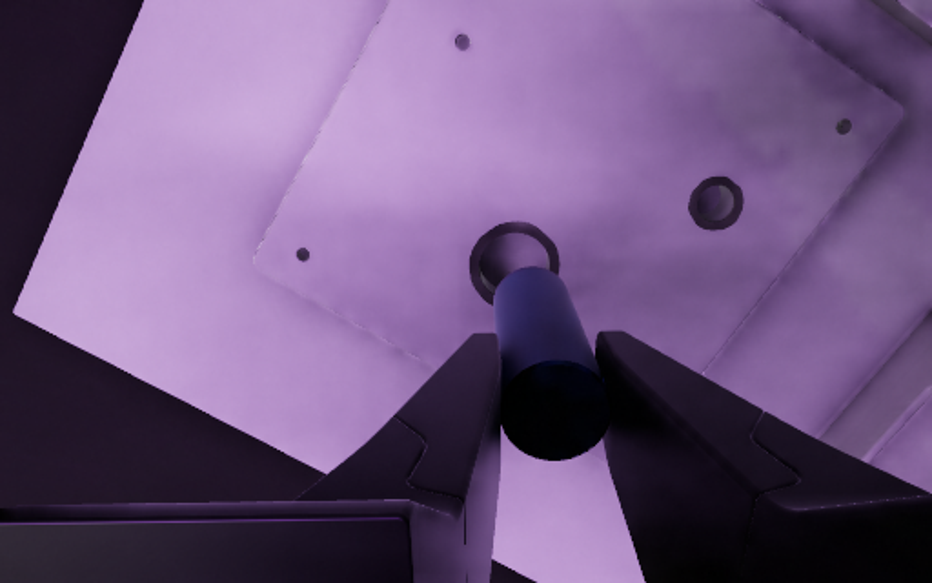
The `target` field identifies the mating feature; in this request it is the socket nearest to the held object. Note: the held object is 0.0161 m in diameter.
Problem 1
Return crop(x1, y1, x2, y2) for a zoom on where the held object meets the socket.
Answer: crop(400, 120, 730, 450)
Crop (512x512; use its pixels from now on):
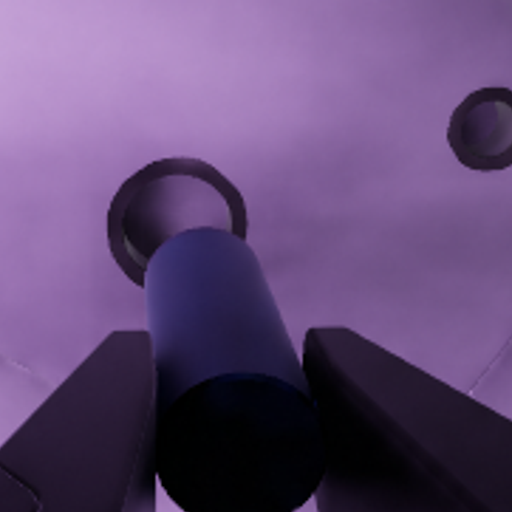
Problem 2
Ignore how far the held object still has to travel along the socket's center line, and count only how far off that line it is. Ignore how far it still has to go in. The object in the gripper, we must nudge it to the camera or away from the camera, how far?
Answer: To the camera, 1.6 mm.
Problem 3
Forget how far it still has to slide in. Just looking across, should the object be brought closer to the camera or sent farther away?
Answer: closer
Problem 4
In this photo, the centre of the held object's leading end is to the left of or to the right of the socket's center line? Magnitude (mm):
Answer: Right, 2.0 mm
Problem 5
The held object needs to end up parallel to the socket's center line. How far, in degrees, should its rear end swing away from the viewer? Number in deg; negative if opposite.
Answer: 1
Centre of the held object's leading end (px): (203, 283)
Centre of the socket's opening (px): (177, 228)
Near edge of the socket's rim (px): (165, 175)
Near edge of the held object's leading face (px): (190, 227)
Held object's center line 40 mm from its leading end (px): (232, 410)
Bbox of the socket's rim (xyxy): [121, 174, 232, 280]
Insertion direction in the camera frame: [0.01, -0.32, 0.95]
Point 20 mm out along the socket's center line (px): (185, 269)
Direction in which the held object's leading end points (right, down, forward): [0.02, -0.30, 0.95]
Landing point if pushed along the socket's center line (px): (191, 235)
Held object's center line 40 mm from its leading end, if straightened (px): (236, 415)
